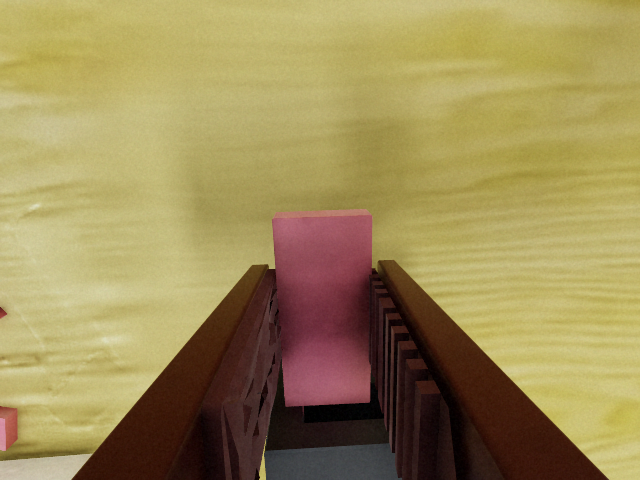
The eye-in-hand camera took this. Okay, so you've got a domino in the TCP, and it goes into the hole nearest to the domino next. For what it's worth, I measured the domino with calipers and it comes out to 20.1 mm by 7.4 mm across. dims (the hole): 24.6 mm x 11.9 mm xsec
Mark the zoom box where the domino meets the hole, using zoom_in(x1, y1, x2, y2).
zoom_in(190, 140, 530, 480)
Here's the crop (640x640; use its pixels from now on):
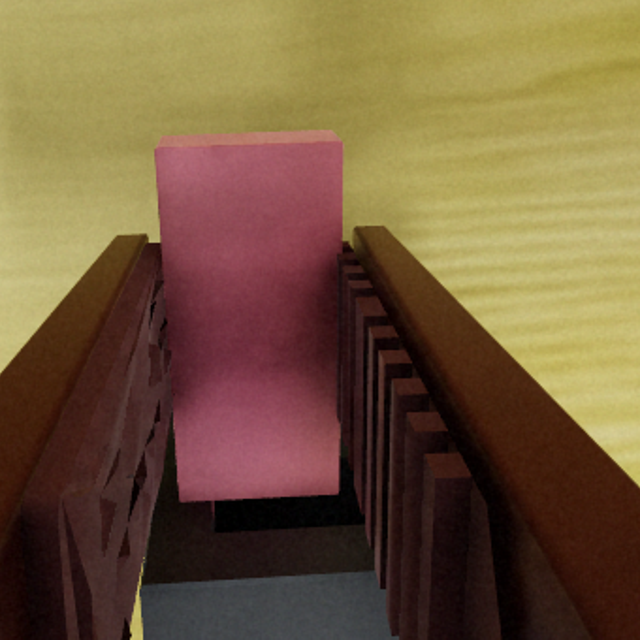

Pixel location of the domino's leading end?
[258, 478]

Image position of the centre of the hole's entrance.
[307, 491]

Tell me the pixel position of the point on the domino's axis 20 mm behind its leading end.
[253, 341]

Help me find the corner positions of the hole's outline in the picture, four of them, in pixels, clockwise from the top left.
[212, 465], [390, 455], [417, 521], [211, 533]

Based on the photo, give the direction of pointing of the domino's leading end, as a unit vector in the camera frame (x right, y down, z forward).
[0.03, 0.96, 0.27]

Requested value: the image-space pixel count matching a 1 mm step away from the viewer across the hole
5.6

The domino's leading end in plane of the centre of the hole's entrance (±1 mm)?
yes

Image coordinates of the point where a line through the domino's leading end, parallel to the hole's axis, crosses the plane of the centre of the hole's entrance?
[258, 482]

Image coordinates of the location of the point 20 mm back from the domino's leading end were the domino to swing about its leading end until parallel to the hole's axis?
[254, 338]

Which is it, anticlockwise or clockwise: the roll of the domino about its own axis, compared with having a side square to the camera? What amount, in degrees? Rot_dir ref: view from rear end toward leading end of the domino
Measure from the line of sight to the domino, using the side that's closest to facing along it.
1.8° anticlockwise

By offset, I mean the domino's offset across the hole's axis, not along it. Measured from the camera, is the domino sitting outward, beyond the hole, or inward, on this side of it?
Outward

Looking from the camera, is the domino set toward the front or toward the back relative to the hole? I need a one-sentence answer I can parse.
It is set toward the back.

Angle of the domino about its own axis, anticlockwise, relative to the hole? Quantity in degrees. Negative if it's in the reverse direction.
-0.6

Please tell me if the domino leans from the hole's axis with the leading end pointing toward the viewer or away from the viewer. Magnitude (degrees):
2.0° away

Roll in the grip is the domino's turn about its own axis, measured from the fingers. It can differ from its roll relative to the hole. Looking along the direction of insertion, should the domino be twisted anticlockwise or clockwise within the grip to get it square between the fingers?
clockwise

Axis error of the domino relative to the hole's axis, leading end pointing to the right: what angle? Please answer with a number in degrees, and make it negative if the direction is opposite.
-0.1
